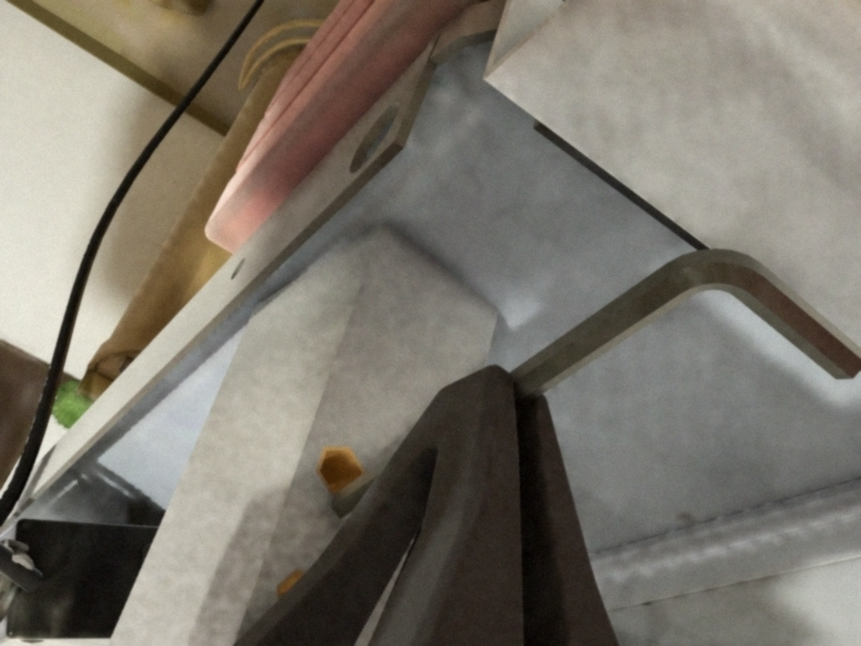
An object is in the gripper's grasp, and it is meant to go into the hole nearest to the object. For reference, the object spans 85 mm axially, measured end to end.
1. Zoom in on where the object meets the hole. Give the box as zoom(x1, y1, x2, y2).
zoom(250, 390, 450, 590)
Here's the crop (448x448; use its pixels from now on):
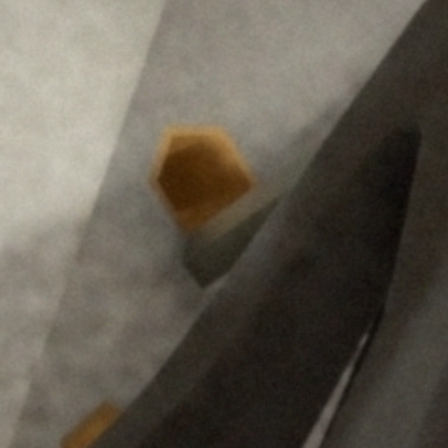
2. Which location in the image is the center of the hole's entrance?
(204, 182)
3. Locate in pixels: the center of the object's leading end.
(208, 261)
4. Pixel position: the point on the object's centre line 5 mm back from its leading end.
(245, 237)
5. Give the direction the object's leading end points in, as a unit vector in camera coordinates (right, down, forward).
[-0.64, 0.50, 0.58]
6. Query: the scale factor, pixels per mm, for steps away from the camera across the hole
9.8
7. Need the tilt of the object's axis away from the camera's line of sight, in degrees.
43.6°
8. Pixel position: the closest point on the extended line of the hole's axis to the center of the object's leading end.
(212, 179)
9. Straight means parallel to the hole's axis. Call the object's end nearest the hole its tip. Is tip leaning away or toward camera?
toward
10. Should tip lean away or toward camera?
away
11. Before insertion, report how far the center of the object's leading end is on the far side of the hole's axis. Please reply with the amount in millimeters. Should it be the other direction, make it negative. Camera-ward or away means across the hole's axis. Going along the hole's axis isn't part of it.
-3.2
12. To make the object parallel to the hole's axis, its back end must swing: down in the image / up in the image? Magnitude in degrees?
Down, 9.1°
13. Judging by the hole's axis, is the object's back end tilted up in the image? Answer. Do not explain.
Yes
